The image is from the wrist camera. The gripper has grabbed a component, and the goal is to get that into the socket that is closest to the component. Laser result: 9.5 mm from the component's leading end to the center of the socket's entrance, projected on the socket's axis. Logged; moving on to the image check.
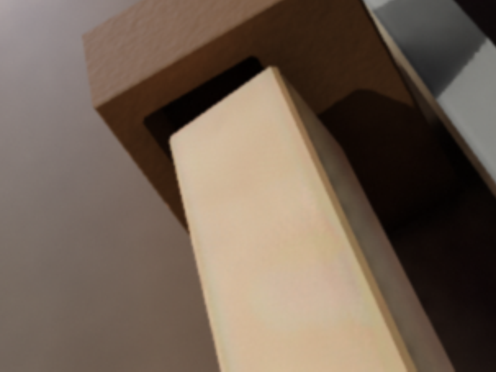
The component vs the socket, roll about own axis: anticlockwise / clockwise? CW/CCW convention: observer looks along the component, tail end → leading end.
Anticlockwise
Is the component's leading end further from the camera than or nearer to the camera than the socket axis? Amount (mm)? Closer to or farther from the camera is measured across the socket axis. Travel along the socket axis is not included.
0.6 mm nearer
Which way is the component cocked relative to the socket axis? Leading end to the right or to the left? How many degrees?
1 degree right
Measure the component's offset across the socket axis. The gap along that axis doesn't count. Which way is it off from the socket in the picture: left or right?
Right
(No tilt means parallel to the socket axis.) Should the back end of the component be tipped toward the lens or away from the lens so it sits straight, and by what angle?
Away from the lens, 2°
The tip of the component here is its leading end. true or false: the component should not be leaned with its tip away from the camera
true
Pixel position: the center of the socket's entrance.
[228, 132]
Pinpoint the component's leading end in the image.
[256, 143]
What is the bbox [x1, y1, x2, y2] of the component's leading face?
[166, 62, 342, 218]
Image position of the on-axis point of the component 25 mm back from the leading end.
[277, 201]
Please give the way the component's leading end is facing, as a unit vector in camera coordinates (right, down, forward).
[-0.16, -0.40, 0.90]
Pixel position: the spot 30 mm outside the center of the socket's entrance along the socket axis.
[253, 201]
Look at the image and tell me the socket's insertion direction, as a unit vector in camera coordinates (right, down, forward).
[-0.19, -0.41, 0.89]
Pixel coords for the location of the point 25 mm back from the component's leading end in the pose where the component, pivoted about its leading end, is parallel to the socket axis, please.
[280, 202]
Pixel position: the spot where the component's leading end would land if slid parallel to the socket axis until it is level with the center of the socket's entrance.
[248, 123]
